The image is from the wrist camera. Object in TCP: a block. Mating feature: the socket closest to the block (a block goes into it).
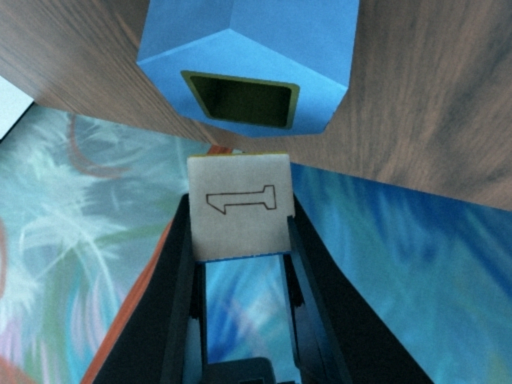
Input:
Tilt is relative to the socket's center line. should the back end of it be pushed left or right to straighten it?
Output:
left
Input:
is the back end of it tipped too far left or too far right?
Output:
right
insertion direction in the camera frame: [0.16, -0.98, 0.11]
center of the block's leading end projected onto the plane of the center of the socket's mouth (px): (244, 106)
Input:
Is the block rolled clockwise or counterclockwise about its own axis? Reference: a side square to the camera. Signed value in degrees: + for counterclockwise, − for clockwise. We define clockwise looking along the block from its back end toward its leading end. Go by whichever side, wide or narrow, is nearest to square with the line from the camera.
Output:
-7
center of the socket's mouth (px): (244, 105)
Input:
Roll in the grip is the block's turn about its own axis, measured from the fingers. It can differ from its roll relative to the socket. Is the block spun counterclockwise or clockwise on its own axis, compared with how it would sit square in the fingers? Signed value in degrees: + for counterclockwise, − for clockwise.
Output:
-7
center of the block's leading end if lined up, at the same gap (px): (234, 162)
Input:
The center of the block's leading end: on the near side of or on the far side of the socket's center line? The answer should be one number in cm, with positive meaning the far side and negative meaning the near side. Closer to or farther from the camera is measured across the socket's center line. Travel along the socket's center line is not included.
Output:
0.09
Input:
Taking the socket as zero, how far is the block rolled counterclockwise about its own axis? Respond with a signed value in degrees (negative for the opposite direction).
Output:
-14
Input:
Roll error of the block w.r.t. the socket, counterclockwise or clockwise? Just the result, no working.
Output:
clockwise
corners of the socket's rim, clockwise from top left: (188, 74), (292, 87), (286, 127), (211, 117)
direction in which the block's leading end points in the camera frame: [-0.08, -0.99, 0.09]
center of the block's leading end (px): (234, 163)
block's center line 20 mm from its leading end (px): (239, 221)
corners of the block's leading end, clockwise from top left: (186, 153), (290, 150), (267, 169), (191, 173)
